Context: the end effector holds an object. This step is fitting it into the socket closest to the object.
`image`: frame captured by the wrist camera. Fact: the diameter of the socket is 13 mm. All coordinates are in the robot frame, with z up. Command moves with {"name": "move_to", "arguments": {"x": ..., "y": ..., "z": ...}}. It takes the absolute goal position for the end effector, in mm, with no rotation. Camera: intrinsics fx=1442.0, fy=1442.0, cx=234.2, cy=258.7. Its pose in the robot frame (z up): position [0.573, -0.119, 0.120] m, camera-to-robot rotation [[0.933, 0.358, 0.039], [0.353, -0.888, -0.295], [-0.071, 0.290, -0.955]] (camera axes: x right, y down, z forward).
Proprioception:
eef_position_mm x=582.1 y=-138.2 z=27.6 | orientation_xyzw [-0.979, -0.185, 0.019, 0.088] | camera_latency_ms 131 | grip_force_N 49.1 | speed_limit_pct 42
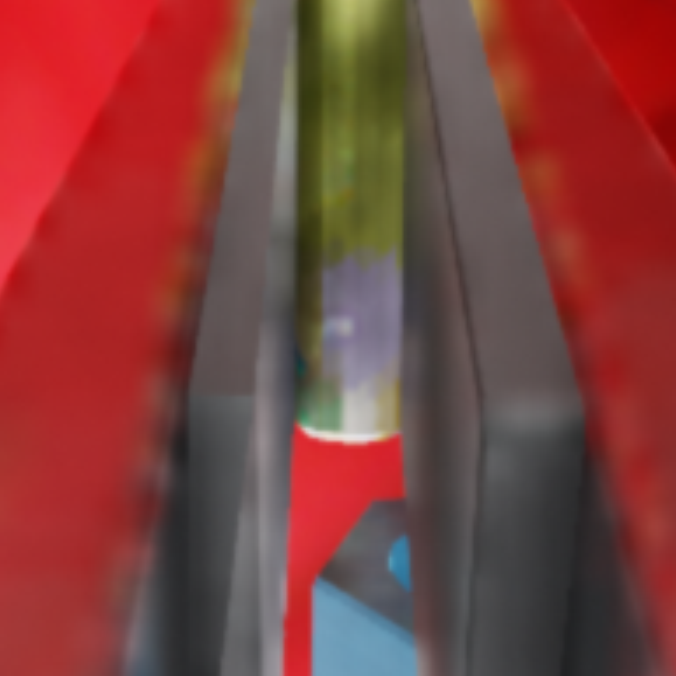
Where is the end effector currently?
x=582.1 y=-138.2 z=27.6
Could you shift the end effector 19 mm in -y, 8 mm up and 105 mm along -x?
{"name": "move_to", "arguments": {"x": 477.1, "y": -157.2, "z": 35.6}}
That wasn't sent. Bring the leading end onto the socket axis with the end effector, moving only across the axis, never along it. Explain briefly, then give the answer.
Now at x=582.1 y=-138.2 z=27.6
Move by x=8.2 y=3.1 z=7.1
x: 582.1 + 8.2 = 590.3
y: -138.2 + 3.1 = -135.1
z: 27.6 + 7.1 = 34.7
Answer: {"name": "move_to", "arguments": {"x": 590.3, "y": -135.1, "z": 34.7}}
